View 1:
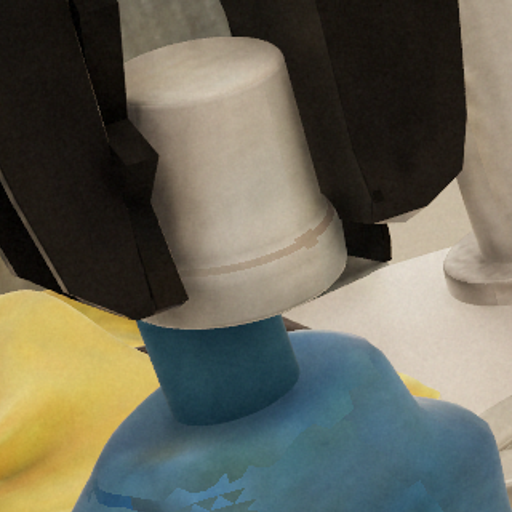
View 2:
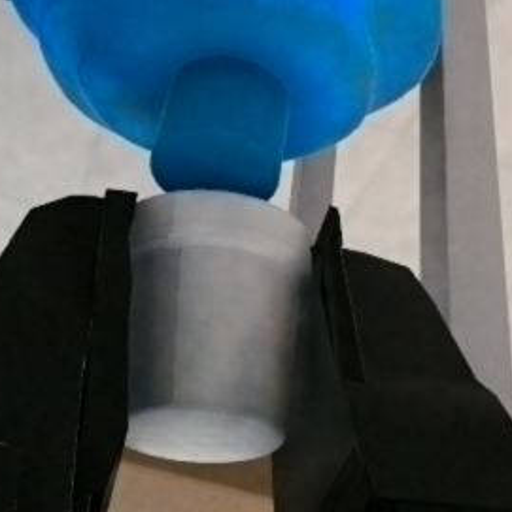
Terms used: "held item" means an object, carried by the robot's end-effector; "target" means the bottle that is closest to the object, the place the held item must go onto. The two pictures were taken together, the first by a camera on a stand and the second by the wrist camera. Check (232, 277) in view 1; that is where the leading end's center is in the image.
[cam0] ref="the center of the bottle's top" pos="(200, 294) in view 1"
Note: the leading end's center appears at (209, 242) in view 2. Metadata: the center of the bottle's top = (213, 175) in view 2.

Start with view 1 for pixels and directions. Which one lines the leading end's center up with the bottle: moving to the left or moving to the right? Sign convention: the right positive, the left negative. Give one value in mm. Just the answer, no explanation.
-3.9
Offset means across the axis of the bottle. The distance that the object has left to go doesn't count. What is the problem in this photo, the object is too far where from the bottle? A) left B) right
B
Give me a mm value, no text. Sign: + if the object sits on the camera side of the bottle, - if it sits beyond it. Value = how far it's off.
7.6
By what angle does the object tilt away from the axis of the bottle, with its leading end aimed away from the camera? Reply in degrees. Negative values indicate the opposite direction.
3.5
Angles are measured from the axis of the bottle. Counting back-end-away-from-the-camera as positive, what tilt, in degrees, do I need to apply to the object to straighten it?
3.5 degrees
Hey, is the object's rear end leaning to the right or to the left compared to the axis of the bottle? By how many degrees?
7.6 degrees right
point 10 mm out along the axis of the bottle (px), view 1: (171, 214)
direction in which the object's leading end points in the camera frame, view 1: [0.18, 0.88, 0.43]
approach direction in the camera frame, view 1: [0.32, 0.87, 0.38]
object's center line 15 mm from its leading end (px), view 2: (202, 359)
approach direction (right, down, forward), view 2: [0.14, -0.75, 0.65]
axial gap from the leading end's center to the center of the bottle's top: 3.5 mm
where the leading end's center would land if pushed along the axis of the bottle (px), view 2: (213, 219)
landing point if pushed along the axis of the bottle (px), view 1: (242, 306)
